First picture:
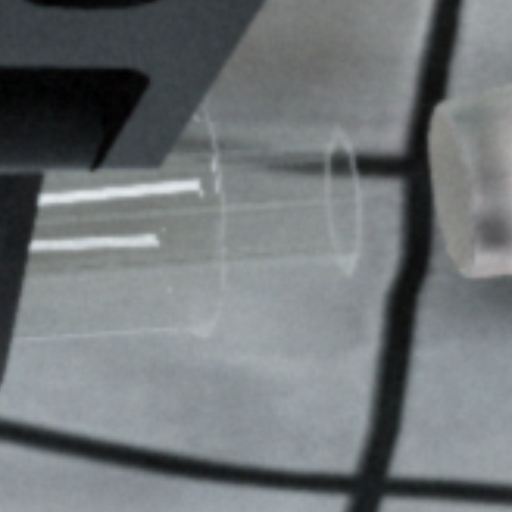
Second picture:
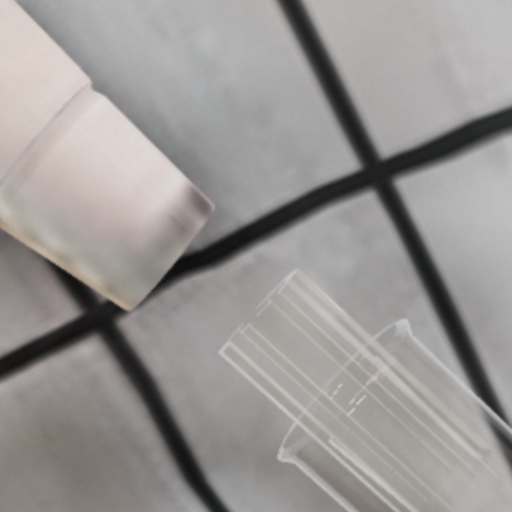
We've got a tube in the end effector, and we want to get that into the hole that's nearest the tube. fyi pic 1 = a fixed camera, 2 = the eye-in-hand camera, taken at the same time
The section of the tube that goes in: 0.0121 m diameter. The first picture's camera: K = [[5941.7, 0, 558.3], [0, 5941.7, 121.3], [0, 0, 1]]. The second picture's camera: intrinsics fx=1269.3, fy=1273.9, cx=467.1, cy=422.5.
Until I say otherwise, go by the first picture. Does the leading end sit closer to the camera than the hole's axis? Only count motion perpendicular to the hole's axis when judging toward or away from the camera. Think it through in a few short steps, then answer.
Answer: The first picture: leading end at (343,200), hole at (450,190)
The second picture: leading end at (257,310), hole at (172,260)
Let g be the gap along the axis, d the offset away from the first picture's camera, and s the offset downward in the first picture
s ≈ -0.6 mm
In the first picture it looks 8.9 mm out along the axis: 0.98 g + 0.22 d = 8.9
In the second picture it looks -1.5 mm across the axis (down is positive): 0.49 d - 0.87 s = -1.5
Solving: g = 10.0 mm, d = -4.1 mm
Final answer: Yes
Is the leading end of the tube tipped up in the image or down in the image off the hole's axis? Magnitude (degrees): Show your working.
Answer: Leading end at (343,200)
10 mm back along its center line: (224,208)
If it were straight, that would be at (225,218)
The difference has a component of 10.2 px up in the image
At about 12.17 px/mm, that's 10.2 / 12.17 = 0.8 mm
Its tail end leans asin(0.8 / 10) = 5° that way, so its leading end points down in the image
Final answer: Down, 5 deg
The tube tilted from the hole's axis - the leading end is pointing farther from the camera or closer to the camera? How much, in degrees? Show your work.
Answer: If it were straight, the tube would be seen about 79° from end-on
It's seen about 77° from end-on
Its tail end leans 79 - 77 = 2° closer to the camera, so its leading end points farther from the camera
Final answer: Farther, 2 deg
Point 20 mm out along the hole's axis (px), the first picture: (217,227)
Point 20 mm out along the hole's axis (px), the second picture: (314,375)
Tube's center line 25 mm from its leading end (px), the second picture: (424,463)
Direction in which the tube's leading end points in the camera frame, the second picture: [-0.71, -0.66, -0.23]
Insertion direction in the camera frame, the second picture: [-0.73, -0.61, -0.30]
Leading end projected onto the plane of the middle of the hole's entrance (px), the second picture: (183,249)
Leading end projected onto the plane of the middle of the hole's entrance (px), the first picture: (460,181)
